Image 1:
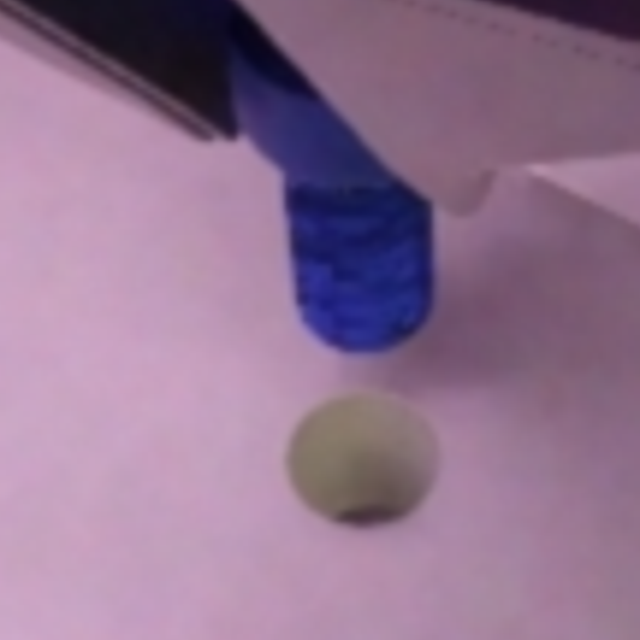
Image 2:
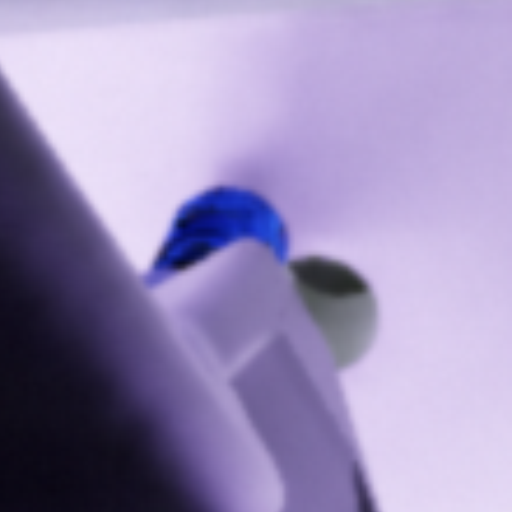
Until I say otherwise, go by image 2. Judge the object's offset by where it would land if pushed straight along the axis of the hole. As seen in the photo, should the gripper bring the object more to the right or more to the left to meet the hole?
It should bring it more to the right.
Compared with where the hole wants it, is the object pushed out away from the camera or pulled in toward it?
Pulled in
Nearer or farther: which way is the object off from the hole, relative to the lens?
Nearer
